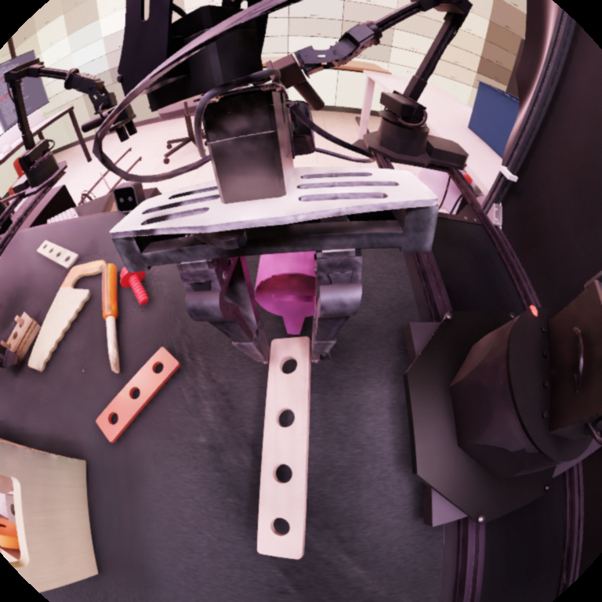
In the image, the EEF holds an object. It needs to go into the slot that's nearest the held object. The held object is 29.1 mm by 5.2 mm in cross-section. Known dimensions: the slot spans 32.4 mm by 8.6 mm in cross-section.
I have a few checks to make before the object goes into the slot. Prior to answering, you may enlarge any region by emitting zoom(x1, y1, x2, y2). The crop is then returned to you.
zoom(170, 280, 390, 500)
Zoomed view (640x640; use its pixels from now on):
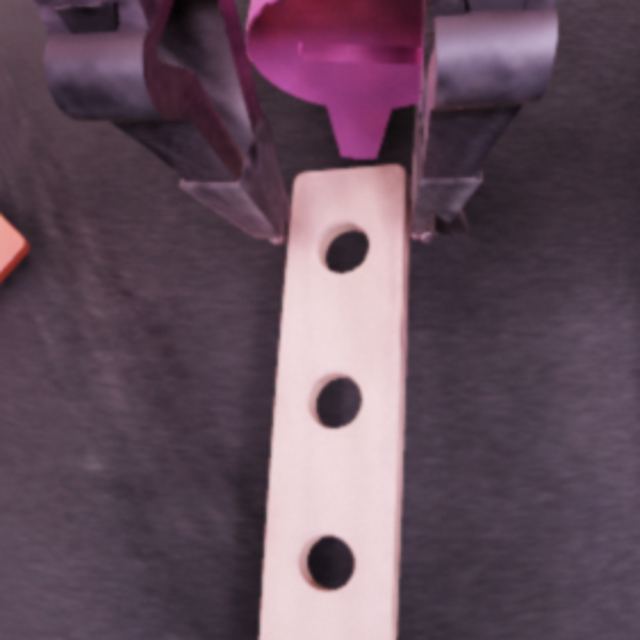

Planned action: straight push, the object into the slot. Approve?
No. Roll the object 18 degrees clockwise, as seen from its rear end. Then slide it straight in.

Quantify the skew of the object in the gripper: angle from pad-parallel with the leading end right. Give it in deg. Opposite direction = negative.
2

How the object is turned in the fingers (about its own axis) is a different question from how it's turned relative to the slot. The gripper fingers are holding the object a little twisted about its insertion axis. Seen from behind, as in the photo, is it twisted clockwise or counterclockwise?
Counterclockwise

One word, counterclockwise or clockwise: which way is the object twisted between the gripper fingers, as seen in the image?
counterclockwise

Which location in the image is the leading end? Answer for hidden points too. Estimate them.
(352, 171)

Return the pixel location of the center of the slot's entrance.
(359, 53)

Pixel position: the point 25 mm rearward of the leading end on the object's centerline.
(346, 267)

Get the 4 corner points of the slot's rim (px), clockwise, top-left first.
(298, 42), (420, 47), (418, 64), (300, 60)

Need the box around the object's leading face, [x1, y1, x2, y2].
[296, 161, 409, 180]

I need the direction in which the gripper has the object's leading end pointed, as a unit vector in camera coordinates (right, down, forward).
[0.04, -0.83, 0.56]

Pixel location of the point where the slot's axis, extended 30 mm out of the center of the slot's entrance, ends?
(353, 153)

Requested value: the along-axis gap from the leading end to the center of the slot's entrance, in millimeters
35

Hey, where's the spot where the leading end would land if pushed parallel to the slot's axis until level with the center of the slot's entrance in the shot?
(358, 56)
